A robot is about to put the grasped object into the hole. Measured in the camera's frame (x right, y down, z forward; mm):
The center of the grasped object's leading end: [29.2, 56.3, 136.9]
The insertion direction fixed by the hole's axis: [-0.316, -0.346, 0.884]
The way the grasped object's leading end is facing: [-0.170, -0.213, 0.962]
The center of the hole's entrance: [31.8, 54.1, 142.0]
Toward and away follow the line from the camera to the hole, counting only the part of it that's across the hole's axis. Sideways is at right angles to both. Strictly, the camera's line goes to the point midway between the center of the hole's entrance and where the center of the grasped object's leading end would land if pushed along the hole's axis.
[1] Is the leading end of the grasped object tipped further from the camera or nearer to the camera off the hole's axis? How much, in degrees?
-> further, 12°
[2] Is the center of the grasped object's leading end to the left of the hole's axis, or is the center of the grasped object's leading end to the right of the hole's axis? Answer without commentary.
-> left
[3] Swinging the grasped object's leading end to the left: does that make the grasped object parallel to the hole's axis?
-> yes
